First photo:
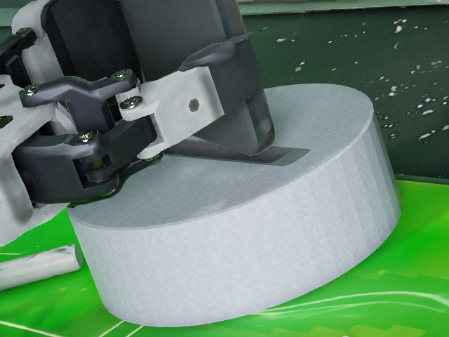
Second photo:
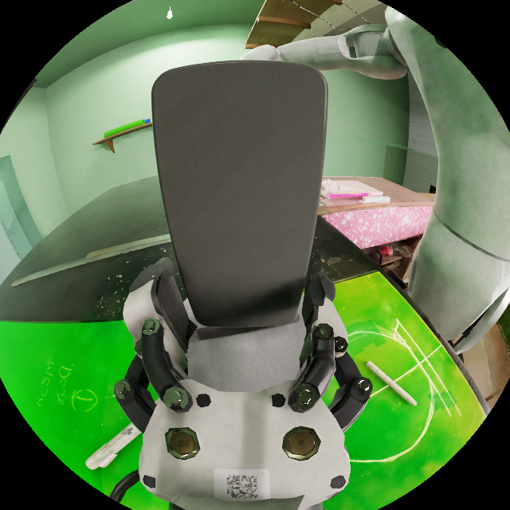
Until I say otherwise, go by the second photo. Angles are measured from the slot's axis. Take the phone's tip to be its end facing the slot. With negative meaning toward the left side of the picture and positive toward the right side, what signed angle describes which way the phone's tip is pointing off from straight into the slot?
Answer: -3°
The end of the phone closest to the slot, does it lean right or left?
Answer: It leans left.
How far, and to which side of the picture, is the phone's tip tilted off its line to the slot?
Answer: 3° to the left
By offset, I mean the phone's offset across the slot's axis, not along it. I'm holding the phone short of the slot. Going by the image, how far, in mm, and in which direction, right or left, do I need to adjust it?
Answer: 5 mm, left
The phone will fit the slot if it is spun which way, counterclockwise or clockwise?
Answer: counterclockwise
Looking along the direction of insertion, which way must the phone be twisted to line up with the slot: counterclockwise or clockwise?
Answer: counterclockwise
